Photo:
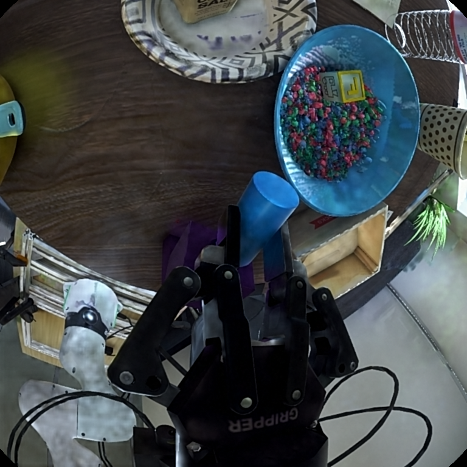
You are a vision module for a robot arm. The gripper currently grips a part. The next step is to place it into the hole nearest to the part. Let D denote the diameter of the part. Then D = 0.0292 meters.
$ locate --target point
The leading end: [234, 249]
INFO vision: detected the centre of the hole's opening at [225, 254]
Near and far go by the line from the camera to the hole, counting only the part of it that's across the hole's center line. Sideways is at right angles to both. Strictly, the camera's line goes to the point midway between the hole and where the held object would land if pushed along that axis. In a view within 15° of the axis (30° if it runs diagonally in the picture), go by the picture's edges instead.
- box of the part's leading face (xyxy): [215, 233, 252, 267]
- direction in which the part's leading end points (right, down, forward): [-0.38, 0.60, 0.70]
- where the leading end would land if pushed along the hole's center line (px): [223, 261]
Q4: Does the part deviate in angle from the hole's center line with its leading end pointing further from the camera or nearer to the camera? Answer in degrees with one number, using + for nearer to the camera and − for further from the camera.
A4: -9
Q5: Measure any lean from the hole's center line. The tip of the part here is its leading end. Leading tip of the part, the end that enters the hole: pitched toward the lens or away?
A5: Away
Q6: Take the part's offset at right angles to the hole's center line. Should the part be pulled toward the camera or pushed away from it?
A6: pushed
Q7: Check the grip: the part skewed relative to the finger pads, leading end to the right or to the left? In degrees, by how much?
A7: 0°
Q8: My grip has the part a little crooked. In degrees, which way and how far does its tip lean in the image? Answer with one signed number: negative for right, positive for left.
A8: -5°
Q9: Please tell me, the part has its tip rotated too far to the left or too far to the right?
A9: Too far to the right.
